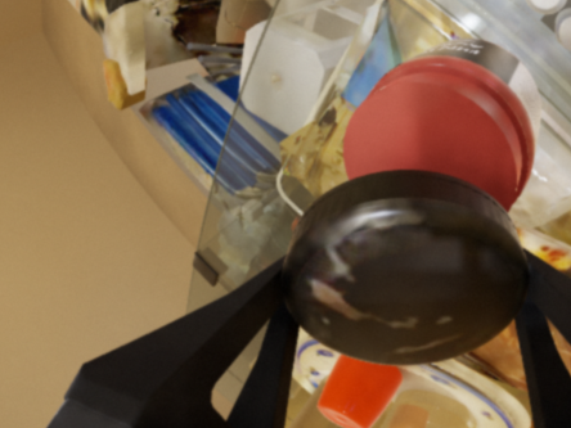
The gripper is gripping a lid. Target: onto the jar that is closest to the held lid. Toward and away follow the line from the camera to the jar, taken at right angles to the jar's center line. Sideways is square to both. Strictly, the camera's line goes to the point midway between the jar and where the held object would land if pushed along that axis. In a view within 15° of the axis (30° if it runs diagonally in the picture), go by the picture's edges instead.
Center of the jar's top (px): (423, 173)
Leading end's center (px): (405, 270)
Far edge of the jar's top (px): (389, 230)
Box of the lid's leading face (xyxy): [289, 169, 518, 334]
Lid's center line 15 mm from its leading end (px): (406, 309)
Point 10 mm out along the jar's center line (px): (412, 188)
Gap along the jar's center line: 2.62 cm
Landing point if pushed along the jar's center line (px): (433, 220)
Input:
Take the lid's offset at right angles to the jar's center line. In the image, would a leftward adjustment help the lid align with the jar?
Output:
Yes
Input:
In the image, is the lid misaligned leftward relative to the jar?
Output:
No
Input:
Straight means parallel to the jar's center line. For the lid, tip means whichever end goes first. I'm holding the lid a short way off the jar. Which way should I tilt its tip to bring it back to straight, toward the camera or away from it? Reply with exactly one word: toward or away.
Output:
toward
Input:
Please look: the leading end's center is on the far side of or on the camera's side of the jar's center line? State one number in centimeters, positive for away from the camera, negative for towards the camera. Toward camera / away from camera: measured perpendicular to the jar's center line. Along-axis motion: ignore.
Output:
+1.49
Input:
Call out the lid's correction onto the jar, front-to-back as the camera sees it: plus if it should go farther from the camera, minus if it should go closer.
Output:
-14.9 mm
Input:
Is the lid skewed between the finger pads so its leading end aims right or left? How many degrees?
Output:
Left, 1°
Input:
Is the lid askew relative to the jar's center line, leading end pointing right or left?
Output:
Left
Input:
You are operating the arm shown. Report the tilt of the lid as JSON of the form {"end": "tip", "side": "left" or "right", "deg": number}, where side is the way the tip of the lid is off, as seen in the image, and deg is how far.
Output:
{"end": "tip", "side": "left", "deg": 21}
